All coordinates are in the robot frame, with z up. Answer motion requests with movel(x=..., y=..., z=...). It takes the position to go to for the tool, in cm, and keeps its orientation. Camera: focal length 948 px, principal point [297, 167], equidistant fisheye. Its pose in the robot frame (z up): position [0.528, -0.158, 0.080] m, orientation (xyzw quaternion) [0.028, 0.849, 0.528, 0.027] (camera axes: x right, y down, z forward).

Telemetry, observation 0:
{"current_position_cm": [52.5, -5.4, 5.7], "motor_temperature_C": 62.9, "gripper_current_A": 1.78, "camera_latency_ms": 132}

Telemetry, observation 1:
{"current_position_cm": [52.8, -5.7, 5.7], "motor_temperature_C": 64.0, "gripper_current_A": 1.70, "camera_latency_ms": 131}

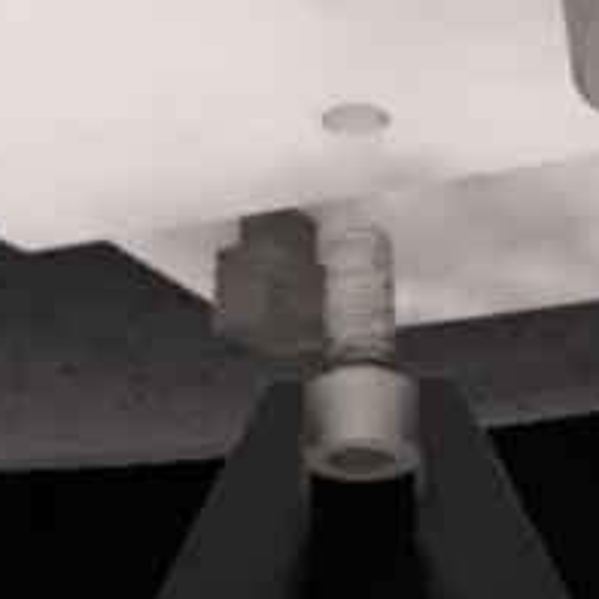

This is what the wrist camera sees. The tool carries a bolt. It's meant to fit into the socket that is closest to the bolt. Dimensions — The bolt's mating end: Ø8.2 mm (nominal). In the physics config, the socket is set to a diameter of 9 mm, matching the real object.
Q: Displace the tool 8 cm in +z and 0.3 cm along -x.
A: movel(x=52.5, y=-5.7, z=13.7)

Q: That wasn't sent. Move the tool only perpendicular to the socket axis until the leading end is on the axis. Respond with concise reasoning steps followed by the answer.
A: Now at [52.8, -5.7, 5.7]
Move by [0.0, 0.2, 0.0]
x: 52.8 + 0.0 = 52.8
y: -5.7 + 0.2 = -5.5
z: 5.7 + 0.0 = 5.7
Answer: movel(x=52.8, y=-5.5, z=5.7)

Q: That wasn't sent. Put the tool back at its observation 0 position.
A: movel(x=52.5, y=-5.4, z=5.7)
